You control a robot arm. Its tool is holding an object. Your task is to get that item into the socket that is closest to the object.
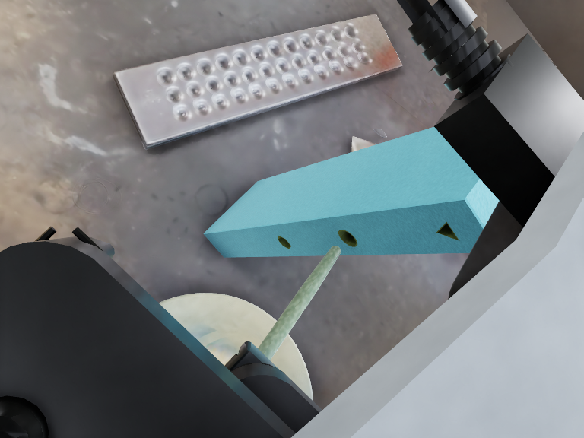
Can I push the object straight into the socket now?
Not yet. Tilt the object's tail end 4° left and 14° away from the camera, pivoting on its leading end. Then slide it straight in.
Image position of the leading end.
[337, 248]
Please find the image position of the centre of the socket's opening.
[347, 238]
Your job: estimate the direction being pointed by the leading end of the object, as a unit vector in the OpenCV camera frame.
[0.49, -0.59, 0.64]
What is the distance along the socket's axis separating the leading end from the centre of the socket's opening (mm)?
5.5
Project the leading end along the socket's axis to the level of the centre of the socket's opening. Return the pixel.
[346, 237]
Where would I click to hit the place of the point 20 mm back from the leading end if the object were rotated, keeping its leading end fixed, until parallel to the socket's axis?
[304, 287]
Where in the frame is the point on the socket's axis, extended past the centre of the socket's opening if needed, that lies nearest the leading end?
[339, 248]
